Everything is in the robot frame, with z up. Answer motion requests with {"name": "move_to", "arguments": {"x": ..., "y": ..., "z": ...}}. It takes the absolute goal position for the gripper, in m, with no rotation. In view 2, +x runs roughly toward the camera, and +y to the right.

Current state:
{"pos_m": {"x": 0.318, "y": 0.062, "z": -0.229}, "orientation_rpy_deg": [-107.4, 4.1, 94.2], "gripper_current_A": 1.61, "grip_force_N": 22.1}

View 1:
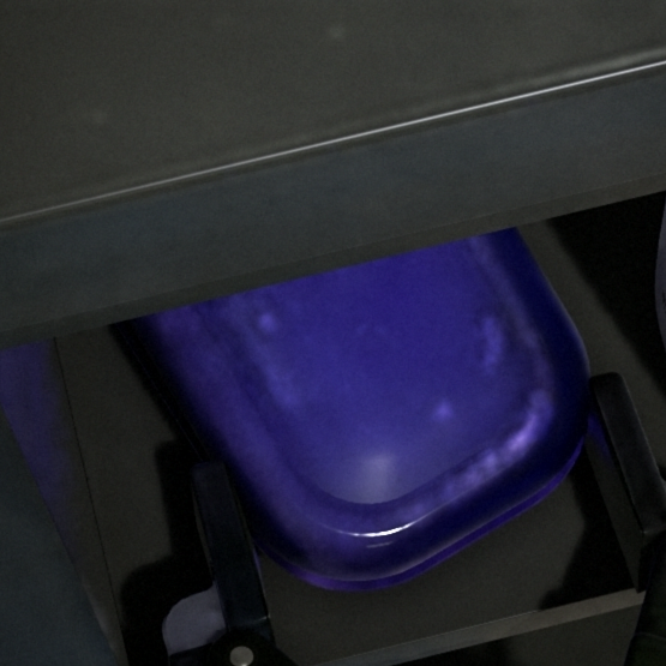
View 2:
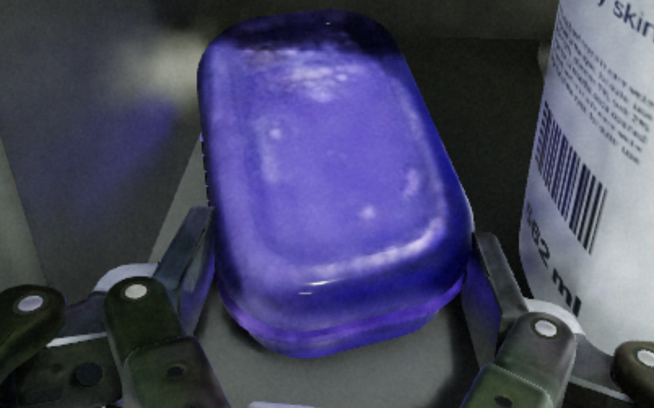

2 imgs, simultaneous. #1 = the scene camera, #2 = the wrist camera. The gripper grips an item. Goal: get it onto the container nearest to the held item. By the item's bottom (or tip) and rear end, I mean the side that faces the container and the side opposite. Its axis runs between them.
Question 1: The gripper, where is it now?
{"x": 0.318, "y": 0.062, "z": -0.229}

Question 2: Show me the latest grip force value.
22.1 N

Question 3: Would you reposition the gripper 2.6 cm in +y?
{"name": "move_to", "arguments": {"x": 0.318, "y": 0.088, "z": -0.229}}
